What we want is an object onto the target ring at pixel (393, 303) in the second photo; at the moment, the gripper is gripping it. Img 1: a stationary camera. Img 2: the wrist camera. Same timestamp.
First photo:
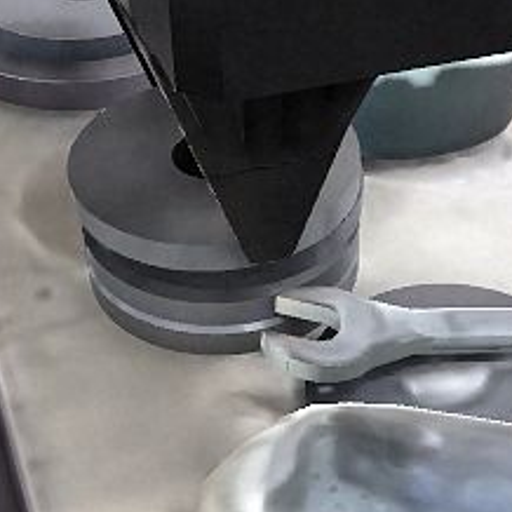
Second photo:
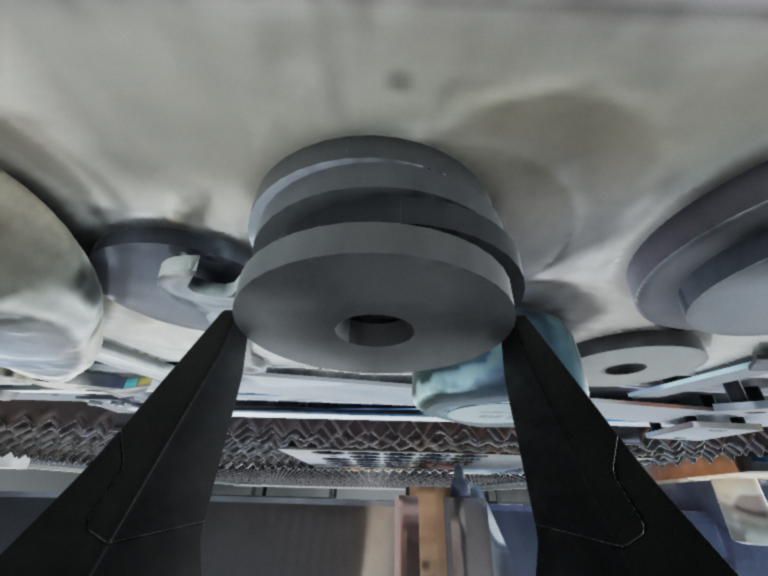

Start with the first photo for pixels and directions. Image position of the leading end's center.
[216, 178]

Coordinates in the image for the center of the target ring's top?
[223, 175]

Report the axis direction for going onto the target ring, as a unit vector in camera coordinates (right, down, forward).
[0.00, 0.65, 0.76]

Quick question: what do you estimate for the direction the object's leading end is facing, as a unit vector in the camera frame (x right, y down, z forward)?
[0.01, 0.65, 0.76]

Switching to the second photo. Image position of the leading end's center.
[375, 307]

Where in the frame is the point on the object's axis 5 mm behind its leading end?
[375, 323]

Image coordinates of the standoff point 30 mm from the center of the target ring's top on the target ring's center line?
[392, 407]

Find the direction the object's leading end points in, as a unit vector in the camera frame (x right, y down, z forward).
[0.01, -0.86, 0.51]

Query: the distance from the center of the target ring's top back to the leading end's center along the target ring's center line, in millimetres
3.2 mm

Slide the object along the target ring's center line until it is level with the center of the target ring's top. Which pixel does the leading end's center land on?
[375, 297]

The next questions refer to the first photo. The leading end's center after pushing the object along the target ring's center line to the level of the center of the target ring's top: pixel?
[217, 189]

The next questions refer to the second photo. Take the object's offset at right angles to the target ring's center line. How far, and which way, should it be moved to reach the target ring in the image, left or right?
5.2 mm right

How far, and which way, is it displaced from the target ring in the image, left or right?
5.2 mm left

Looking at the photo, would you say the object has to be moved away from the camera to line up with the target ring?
Yes

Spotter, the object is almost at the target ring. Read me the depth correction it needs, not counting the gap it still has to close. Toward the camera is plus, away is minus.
-3.5 mm

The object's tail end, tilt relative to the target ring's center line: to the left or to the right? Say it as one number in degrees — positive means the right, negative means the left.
1

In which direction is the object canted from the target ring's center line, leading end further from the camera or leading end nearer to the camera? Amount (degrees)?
Further, 1 degree

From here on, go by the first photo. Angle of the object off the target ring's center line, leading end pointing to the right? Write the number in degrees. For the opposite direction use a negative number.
1

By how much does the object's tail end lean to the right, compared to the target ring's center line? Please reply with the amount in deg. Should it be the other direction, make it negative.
-1
